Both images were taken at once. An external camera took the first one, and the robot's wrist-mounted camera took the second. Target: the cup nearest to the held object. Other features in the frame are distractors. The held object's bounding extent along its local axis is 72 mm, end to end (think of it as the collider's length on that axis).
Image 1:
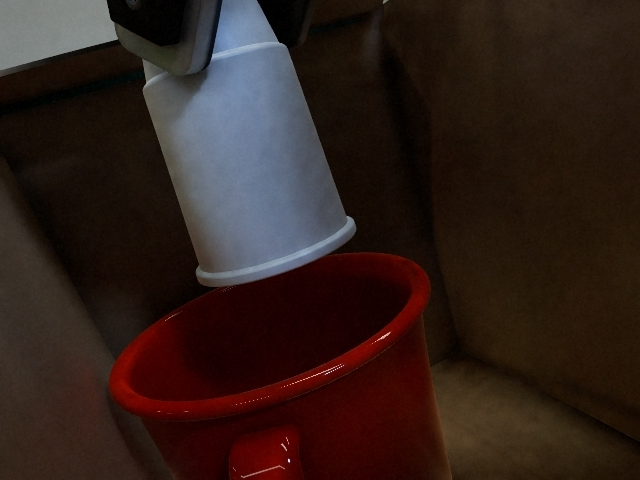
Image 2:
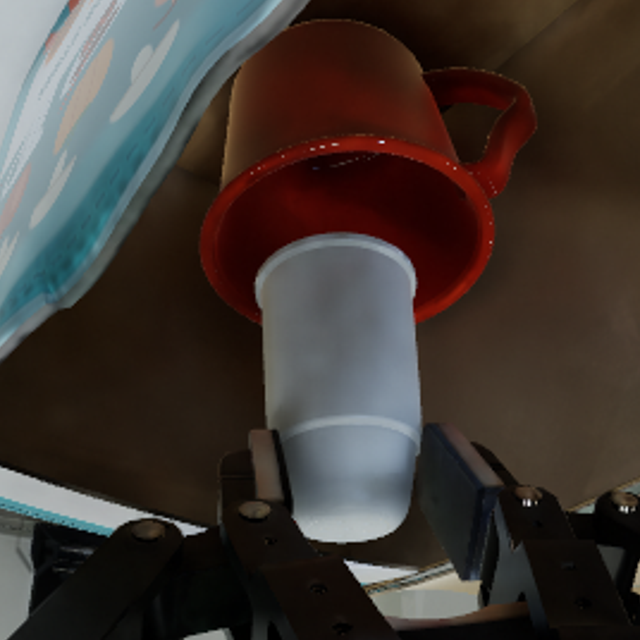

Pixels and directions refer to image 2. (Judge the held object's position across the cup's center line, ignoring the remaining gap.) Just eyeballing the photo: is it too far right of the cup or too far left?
It's too far left.
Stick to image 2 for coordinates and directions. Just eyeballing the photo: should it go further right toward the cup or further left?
It should go further right.
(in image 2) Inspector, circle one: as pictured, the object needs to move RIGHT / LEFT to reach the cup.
Right
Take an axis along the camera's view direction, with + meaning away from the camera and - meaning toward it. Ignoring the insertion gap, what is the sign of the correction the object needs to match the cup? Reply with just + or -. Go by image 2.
+
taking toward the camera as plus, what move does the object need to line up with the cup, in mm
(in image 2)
-6.0 mm
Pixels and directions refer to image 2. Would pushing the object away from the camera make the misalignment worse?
No
